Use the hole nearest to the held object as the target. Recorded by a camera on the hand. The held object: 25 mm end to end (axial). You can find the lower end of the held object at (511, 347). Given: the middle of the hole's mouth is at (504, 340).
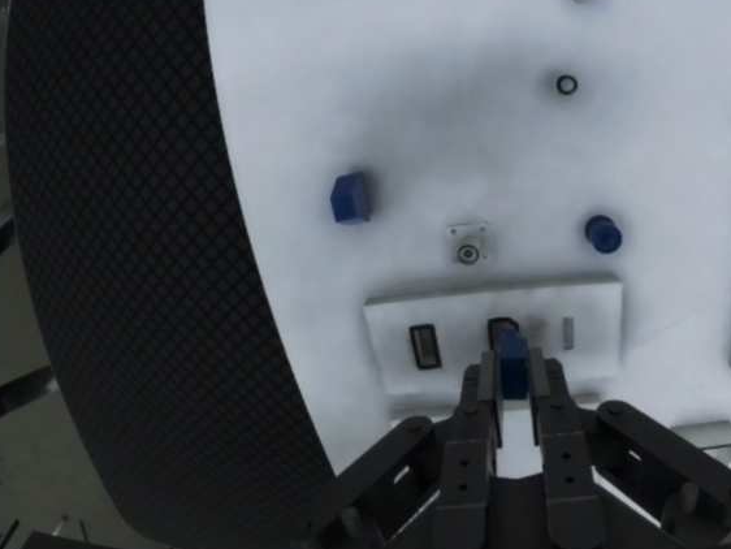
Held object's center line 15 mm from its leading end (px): (513, 365)
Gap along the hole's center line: 6.1 mm
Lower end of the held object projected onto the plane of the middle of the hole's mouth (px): (511, 340)
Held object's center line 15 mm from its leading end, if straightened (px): (513, 365)

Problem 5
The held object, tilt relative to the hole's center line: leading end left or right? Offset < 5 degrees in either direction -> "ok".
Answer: ok

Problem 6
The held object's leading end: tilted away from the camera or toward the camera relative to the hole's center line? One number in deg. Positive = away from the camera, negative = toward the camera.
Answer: -1

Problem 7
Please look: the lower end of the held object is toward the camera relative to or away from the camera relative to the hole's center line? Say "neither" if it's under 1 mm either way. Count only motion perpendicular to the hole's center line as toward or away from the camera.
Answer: neither
